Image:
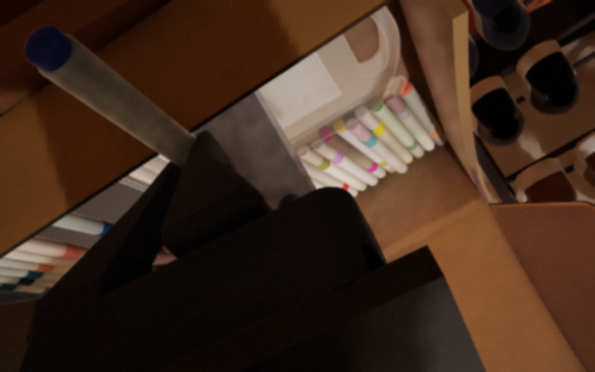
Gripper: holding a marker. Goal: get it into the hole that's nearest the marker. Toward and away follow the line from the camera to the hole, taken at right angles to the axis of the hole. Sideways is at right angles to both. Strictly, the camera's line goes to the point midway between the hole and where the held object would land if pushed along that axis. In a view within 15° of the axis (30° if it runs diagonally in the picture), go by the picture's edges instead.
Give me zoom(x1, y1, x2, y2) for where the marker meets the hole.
zoom(220, 160, 340, 280)
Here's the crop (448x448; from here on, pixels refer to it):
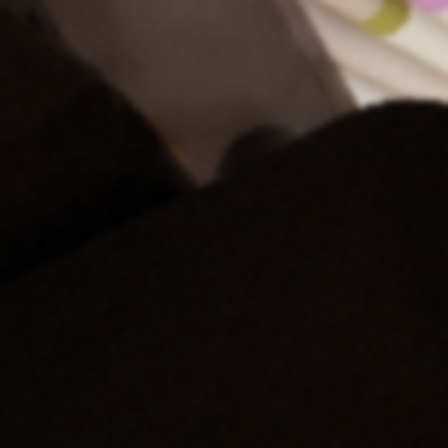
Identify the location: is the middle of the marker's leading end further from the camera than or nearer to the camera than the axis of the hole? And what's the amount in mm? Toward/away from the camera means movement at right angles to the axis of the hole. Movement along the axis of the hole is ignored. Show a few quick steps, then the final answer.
Leading end at (150, 174), hole at (268, 183)
Gap along the axis ≈ 20.1 mm
Pushed straight in, it lands at (217, 208)
Its miss has a component of 32.7 px further from the camera
Scale that way ≈ 7.14 px/mm
Offset = 32.7 / 7.14 = 4.6 mm
=> further, 4.6 mm
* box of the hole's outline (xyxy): [213, 124, 324, 242]
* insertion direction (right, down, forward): [0.36, 0.25, 0.90]
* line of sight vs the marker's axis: 27 deg
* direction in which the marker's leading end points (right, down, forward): [0.29, 0.31, 0.91]
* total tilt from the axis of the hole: 5 deg
